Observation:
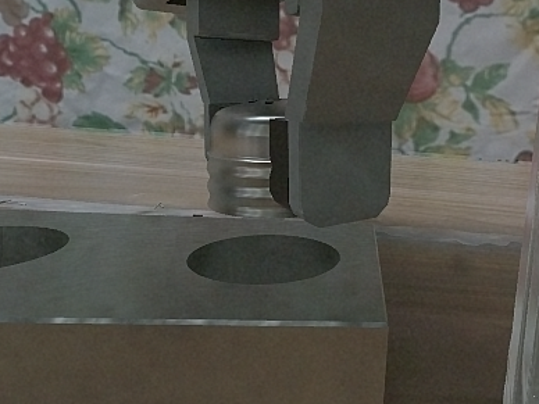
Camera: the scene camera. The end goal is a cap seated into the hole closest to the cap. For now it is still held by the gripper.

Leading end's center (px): [285, 198]
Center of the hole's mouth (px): [266, 256]
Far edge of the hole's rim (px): [268, 234]
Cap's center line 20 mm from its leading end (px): [284, 109]
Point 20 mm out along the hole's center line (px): [271, 170]
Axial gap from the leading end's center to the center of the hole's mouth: 14.1 mm
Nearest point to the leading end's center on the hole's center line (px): [269, 195]
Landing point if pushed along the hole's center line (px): [282, 258]
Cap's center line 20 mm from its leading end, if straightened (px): [290, 109]

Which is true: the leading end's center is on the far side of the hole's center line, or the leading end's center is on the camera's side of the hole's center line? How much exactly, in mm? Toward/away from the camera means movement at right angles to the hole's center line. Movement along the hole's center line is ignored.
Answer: Camera's side, 2.1 mm

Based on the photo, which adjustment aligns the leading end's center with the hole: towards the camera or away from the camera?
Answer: Away

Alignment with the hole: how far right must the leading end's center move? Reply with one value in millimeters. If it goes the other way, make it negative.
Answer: -3.6

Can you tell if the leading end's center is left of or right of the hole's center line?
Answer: Right

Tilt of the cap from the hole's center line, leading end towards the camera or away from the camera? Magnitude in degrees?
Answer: Away, 0.8°

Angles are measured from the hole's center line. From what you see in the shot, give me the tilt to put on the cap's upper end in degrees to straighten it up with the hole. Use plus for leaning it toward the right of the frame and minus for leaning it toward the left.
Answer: 3.6°

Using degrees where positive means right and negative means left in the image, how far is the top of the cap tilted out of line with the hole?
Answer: -3.6°
